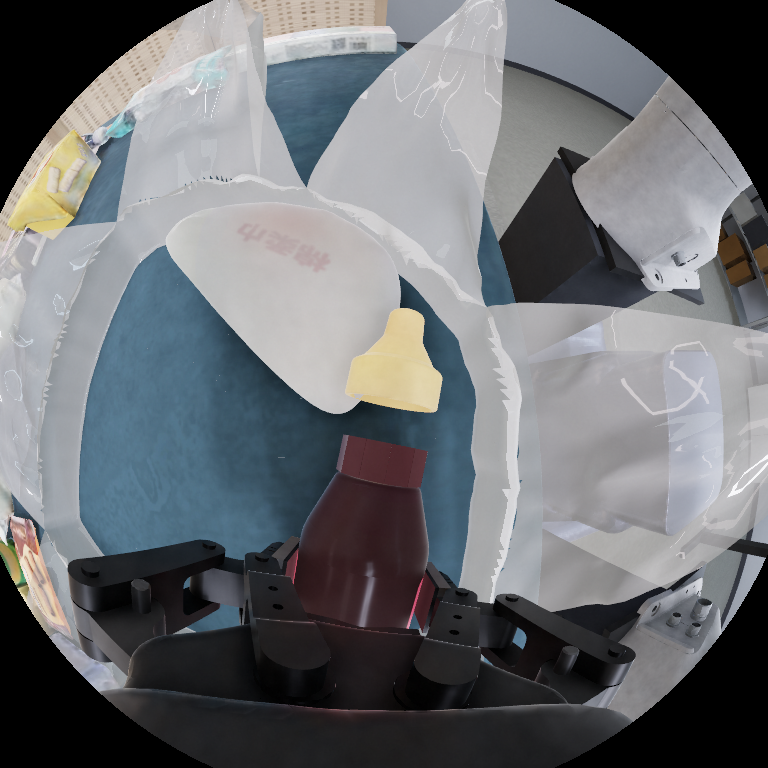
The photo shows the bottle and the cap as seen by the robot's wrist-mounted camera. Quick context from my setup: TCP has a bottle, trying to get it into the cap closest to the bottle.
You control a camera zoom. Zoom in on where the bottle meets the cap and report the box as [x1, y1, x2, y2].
[230, 340, 630, 740]
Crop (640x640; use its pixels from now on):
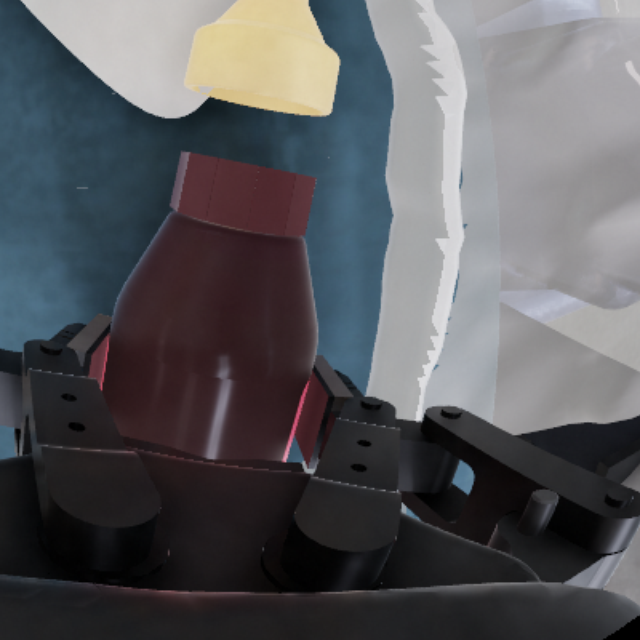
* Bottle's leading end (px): [249, 165]
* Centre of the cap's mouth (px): [256, 101]
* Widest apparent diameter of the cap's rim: 134 px
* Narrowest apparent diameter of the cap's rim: 13 px
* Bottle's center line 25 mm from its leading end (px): [231, 255]
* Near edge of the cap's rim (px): [257, 94]
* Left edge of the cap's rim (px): [191, 88]
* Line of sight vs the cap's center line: 85°
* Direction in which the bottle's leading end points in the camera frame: [0.20, -0.96, 0.22]
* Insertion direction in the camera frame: [0.20, -0.97, 0.16]
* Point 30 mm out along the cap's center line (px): [236, 204]
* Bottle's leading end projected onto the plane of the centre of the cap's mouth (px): [262, 100]
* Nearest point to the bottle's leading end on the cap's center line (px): [244, 163]
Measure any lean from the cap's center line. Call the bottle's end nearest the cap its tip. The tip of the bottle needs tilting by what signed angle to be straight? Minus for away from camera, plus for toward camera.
+3°
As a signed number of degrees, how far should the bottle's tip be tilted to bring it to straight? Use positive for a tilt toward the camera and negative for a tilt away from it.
+3°
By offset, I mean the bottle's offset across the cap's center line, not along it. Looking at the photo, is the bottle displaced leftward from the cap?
No
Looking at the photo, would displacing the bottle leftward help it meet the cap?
Yes
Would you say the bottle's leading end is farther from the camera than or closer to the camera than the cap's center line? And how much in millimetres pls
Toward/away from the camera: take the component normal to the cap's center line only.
Can't tell exactly from this view: somewhere between 16 mm closer and 4 mm farther. A closer look or another angle would help.
